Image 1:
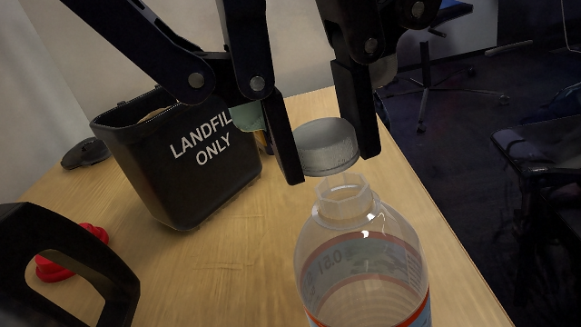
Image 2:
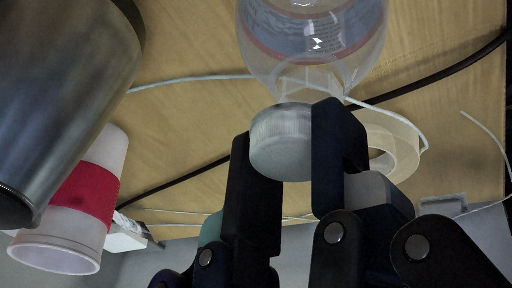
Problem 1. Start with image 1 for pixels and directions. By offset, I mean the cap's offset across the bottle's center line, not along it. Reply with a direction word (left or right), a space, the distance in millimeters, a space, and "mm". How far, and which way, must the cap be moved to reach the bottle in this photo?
right 3.7 mm
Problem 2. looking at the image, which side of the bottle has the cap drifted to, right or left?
left
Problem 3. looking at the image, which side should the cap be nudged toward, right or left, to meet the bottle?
right
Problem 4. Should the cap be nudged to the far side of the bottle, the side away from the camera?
No
